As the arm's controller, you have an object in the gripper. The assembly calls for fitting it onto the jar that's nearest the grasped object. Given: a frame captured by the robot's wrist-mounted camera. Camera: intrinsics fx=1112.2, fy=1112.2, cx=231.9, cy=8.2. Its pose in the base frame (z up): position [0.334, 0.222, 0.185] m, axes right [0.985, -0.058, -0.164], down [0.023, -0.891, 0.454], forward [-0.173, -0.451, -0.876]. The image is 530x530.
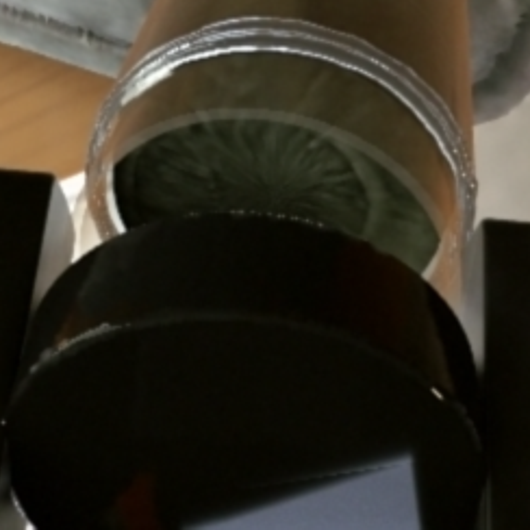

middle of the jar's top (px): (259, 276)
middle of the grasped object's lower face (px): (248, 379)
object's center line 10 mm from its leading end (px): (241, 465)
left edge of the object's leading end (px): (28, 344)
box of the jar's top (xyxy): [68, 107, 462, 420]
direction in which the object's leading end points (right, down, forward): [0.08, -0.52, 0.85]
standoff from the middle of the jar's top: 5 mm
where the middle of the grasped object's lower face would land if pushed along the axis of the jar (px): (256, 342)
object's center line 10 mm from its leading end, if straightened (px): (232, 459)

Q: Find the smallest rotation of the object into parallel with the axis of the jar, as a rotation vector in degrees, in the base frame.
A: [-4, -4, 0]

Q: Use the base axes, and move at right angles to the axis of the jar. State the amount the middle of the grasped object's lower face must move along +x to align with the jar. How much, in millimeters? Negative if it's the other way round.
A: 1

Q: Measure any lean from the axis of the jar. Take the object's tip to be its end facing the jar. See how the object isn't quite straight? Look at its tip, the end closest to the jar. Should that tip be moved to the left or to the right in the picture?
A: Right

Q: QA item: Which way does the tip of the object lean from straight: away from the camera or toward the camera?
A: The tip leans 3° toward the camera.

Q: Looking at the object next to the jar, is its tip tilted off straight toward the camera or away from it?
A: Its tip is tilted off toward the camera.

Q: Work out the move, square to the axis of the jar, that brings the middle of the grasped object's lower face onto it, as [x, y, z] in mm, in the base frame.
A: [0.8, 8.9, 0.0]

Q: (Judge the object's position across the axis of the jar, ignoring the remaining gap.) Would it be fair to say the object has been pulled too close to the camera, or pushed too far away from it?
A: pushed

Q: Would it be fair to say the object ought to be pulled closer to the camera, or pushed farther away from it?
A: pulled

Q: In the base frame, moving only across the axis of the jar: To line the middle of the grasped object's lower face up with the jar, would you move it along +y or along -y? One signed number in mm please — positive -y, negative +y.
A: -9
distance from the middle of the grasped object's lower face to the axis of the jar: 9 mm
